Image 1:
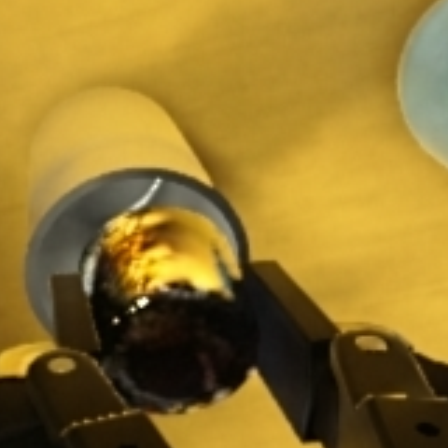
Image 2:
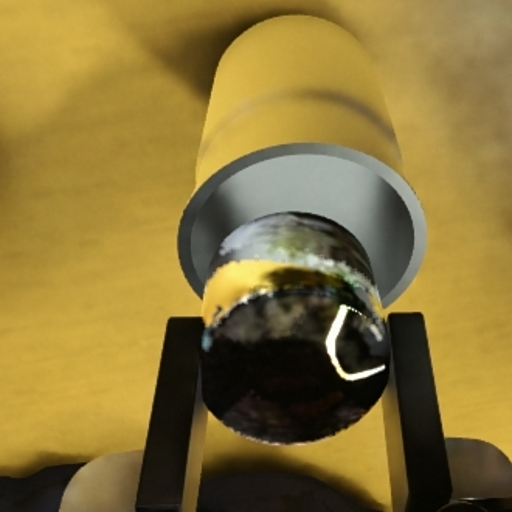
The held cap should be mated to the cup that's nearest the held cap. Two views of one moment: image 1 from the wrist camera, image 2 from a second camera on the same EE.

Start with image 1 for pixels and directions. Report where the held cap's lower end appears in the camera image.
(154, 269)
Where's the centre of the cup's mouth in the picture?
(136, 270)
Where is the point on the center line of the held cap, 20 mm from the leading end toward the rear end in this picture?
(166, 324)
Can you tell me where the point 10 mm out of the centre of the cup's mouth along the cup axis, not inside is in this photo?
(142, 290)
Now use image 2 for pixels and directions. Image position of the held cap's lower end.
(290, 283)
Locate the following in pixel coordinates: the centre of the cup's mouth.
(304, 245)
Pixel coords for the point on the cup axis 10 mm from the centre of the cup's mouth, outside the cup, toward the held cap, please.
(305, 274)
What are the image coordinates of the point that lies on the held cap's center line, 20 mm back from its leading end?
(294, 340)
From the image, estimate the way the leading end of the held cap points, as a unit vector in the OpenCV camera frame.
[-0.13, -0.39, 0.91]
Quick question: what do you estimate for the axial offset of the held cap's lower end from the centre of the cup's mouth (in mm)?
8
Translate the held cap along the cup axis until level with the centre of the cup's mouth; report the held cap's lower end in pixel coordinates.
(289, 260)
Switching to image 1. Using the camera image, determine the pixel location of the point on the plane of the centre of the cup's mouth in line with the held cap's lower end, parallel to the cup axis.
(149, 254)
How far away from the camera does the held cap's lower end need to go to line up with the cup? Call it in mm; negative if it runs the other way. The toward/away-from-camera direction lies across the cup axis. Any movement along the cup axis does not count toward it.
3
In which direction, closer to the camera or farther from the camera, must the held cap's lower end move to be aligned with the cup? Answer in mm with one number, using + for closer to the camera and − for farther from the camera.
-3
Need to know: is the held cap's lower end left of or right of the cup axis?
right
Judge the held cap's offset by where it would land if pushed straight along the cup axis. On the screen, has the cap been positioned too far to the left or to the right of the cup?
It has been positioned too far to the right.
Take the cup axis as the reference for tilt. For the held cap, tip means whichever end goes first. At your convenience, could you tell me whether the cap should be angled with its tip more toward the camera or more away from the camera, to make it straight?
Away
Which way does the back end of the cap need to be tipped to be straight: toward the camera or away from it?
The back end needs to be tipped toward the camera.
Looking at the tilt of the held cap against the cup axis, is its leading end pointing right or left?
right
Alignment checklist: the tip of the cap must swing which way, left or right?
left
